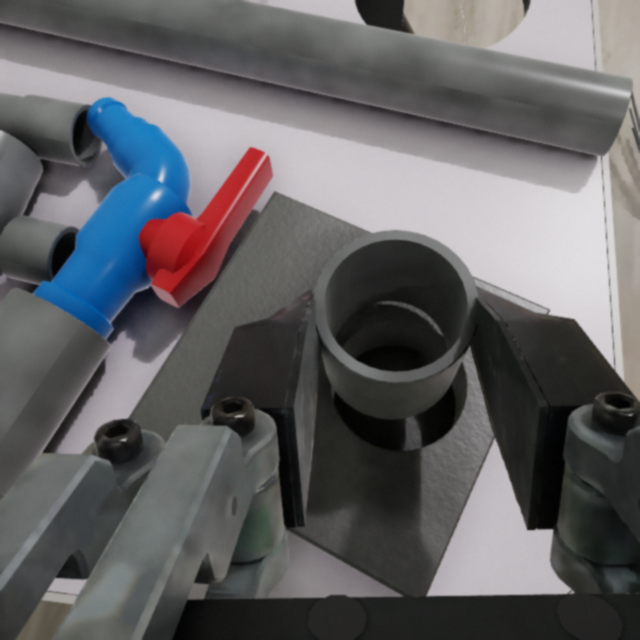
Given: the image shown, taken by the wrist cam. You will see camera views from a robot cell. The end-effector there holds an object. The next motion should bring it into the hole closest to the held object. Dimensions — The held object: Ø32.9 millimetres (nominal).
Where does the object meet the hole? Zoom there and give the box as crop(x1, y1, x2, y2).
crop(210, 200, 530, 520)
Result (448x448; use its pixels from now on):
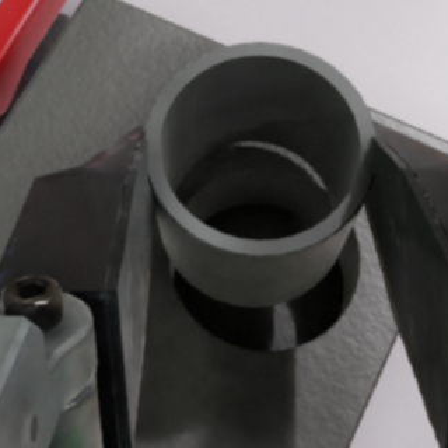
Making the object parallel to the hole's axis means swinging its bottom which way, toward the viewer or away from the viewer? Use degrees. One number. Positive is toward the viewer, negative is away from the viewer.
1
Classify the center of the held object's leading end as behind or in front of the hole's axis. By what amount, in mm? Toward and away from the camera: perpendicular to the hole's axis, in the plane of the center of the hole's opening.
behind, 6 mm
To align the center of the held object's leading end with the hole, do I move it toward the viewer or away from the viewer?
toward
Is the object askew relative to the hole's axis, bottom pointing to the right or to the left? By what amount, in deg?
right, 1°
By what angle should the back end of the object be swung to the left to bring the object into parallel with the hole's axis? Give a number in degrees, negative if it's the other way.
-1
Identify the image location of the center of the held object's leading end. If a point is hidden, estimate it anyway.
(251, 215)
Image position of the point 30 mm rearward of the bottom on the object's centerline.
(258, 152)
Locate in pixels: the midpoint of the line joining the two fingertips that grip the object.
(253, 139)
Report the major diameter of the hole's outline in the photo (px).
192 px
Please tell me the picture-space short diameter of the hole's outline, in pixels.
182 px
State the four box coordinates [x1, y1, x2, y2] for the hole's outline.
[169, 168, 360, 350]
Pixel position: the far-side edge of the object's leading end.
(267, 130)
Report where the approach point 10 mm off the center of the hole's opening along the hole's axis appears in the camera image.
(267, 238)
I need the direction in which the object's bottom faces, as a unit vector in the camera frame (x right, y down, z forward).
[0.07, 0.35, 0.93]
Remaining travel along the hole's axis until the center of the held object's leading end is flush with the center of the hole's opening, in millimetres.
3 mm
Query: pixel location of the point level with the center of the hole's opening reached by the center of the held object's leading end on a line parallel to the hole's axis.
(251, 220)
